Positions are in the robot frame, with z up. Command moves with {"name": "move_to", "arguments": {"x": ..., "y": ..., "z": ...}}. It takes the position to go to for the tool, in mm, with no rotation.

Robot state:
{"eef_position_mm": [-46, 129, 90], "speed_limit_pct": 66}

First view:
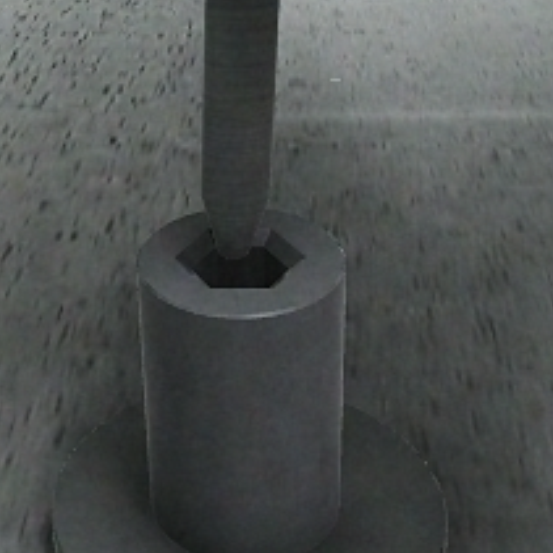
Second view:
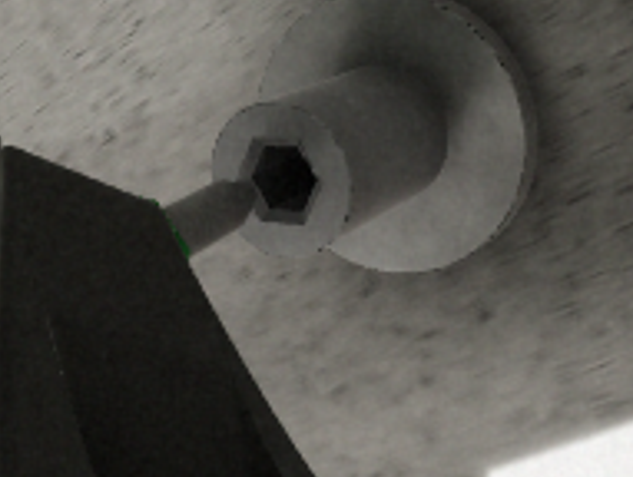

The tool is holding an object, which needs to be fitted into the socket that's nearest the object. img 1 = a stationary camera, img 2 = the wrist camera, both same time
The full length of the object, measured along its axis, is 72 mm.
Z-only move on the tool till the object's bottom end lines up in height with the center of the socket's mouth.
{"name": "move_to", "arguments": {"x": -46, "y": 129, "z": 87}}
